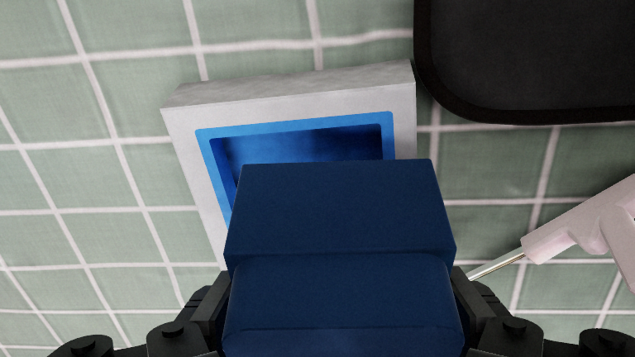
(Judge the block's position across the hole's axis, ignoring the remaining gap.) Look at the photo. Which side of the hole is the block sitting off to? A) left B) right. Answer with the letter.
B
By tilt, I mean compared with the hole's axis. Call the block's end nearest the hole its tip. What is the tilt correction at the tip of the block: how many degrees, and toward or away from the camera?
6° away from the camera
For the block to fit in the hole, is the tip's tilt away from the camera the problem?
No
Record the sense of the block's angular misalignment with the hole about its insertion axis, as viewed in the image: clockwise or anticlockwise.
clockwise
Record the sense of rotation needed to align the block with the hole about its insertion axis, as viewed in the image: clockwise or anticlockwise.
anticlockwise
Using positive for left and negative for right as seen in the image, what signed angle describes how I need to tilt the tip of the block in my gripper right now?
-4°
